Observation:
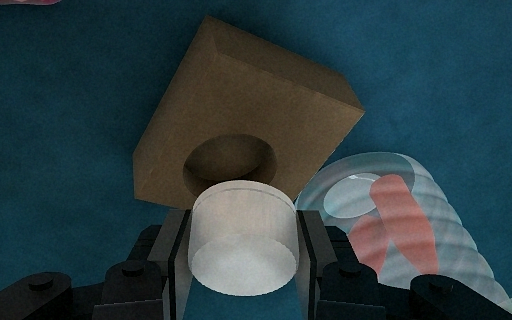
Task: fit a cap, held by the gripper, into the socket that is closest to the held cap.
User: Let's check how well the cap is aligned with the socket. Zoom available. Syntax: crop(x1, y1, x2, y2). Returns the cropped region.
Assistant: crop(110, 60, 360, 310)
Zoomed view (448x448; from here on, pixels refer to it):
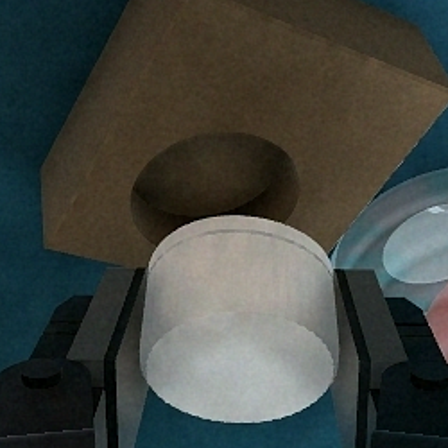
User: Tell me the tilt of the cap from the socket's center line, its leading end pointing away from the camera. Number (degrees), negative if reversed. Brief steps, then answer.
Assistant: Leading end at (240, 276)
20 mm back along its center line: (240, 369)
If it were straight, that would be at (264, 368)
The difference has a component of 3.0 px towards the camera
At about 3.65 px/mm, that's 3.0 / 3.65 = 0.8 mm
Its rear end leans asin(0.8 / 20) = 2° that way, so its leading end points away from the camera
Answer: 2
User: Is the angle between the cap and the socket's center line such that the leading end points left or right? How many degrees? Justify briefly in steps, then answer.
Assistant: Leading end at (240, 276)
20 mm back along its center line: (240, 369)
If it were straight, that would be at (264, 368)
The difference has a component of 23.6 px left
At about 6.26 px/mm, that's 23.6 / 6.26 = 3.8 mm
Its rear end leans asin(3.8 / 20) = 11° that way, so its leading end points right
Answer: right, 11 deg
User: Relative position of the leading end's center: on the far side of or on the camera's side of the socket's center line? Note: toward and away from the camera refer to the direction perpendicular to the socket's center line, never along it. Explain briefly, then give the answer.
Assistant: Leading end at (240, 276), socket at (216, 197)
Gap along the axis ≈ 21.9 mm
Pushed straight in, it lands at (219, 192)
Its miss has a component of 4.3 px towards the camera
Scale that way ≈ 3.7 px/mm
Offset = 4.3 / 3.7 = 1.2 mm
Answer: camera's side
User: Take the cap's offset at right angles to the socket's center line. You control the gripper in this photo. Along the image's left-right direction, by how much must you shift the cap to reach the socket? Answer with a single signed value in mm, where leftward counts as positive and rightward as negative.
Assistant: +0.8 mm
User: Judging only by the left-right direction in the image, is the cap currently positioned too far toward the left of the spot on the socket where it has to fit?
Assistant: No
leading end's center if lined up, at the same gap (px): (237, 281)
